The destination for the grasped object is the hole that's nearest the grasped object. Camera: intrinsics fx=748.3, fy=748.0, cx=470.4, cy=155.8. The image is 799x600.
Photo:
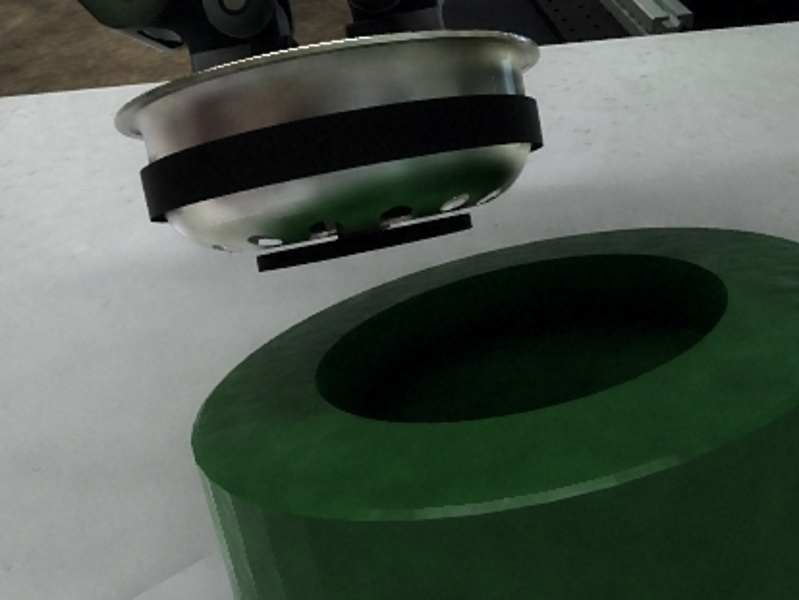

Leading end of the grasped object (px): (368, 248)
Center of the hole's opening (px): (516, 319)
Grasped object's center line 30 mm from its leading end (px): (339, 100)
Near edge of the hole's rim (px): (561, 403)
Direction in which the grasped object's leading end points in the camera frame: [0.20, 0.98, -0.07]
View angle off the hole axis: 71.1°
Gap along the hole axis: 18.3 mm
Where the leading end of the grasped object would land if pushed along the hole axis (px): (389, 336)
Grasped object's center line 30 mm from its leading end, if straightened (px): (331, 99)
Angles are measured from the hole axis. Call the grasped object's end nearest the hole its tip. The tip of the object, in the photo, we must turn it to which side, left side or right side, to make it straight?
right
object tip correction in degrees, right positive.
2.2
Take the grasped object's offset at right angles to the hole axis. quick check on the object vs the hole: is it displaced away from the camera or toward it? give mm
away from the camera, 8.9 mm
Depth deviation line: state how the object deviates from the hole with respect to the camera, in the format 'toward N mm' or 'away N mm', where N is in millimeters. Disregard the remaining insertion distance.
away 8.9 mm
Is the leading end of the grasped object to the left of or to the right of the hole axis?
Left
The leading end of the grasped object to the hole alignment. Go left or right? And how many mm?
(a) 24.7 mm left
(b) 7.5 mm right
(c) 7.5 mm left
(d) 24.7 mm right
d
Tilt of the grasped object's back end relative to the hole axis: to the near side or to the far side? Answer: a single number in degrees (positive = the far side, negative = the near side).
+10.1
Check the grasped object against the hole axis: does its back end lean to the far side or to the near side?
Far side
